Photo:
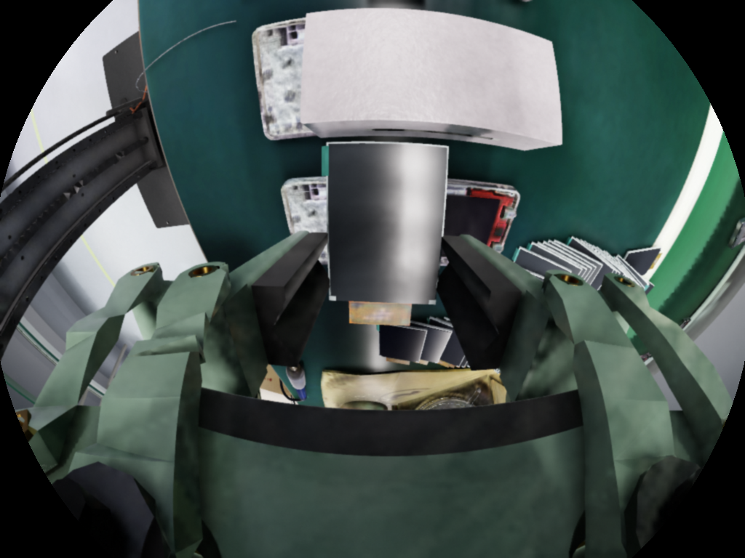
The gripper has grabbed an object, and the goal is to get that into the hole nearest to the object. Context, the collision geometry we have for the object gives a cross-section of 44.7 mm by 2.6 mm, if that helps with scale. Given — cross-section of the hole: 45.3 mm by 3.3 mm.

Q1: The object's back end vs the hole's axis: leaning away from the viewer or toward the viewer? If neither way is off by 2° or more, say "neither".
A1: neither

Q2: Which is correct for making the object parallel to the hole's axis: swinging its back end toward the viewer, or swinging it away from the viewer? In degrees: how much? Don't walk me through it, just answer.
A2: Toward, 1°

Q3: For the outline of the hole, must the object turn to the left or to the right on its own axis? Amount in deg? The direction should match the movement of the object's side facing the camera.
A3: Right, 2°

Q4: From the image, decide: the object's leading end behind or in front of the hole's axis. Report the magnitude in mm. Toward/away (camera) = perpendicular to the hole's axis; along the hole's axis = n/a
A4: In front, 3.6 mm

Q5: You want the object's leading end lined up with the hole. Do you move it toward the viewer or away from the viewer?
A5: Away

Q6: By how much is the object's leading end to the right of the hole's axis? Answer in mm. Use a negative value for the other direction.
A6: -17.5

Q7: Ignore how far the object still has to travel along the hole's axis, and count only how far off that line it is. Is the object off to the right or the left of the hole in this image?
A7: The left

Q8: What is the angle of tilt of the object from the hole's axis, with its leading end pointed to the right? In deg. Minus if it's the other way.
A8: 1

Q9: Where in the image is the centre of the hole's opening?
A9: (434,131)

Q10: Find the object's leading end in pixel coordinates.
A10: (384,141)

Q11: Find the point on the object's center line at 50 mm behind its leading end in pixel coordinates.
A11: (382,276)

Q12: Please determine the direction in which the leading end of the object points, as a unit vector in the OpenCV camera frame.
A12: [0.01, -0.93, -0.36]

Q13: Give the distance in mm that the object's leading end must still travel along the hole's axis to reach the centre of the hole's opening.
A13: 4.6 mm

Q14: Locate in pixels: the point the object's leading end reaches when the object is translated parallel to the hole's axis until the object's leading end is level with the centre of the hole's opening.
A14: (384,128)
